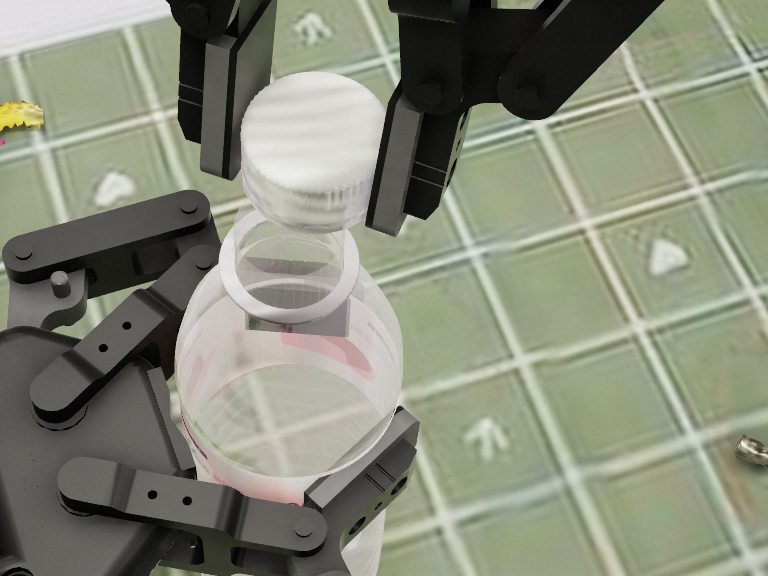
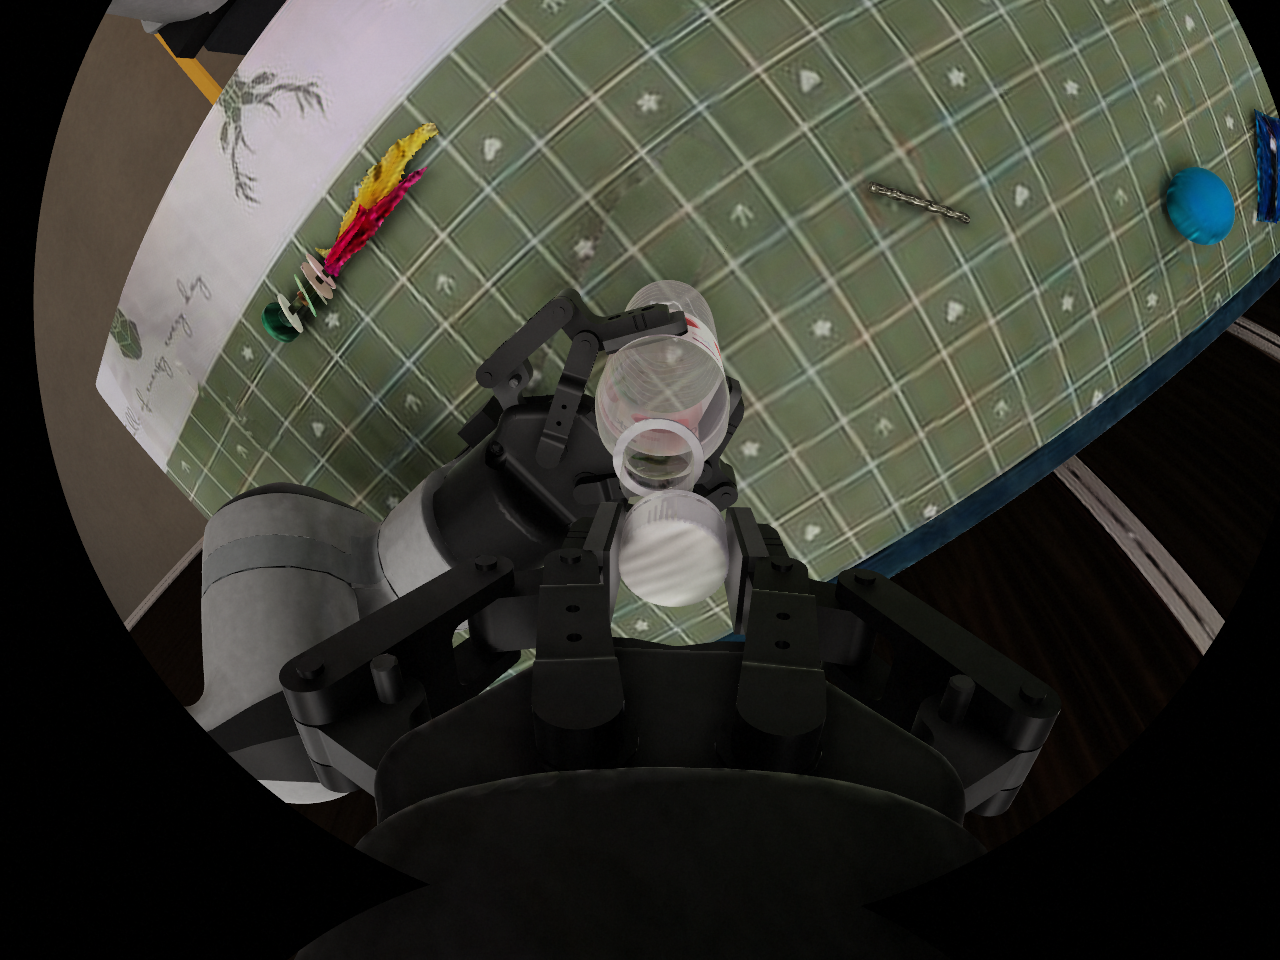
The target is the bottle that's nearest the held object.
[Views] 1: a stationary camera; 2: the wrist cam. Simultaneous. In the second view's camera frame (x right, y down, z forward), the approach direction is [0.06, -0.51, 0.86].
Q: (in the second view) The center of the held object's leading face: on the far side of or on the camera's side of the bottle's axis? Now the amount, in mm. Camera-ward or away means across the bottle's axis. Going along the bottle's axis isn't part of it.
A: 2 mm to the far side
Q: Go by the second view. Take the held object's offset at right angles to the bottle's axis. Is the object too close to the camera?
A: No.
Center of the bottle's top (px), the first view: [289, 261]
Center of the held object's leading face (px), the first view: [315, 173]
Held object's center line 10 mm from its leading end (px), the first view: [315, 145]
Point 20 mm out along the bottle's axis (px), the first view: [289, 215]
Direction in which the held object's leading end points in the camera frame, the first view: [-0.05, 0.52, 0.85]
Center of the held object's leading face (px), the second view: [674, 534]
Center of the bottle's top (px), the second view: [658, 461]
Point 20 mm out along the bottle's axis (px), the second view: [656, 489]
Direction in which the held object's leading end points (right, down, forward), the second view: [0.07, -0.49, 0.87]
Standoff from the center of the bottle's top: 43 mm
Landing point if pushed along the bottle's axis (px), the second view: [675, 465]
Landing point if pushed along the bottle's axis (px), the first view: [311, 274]
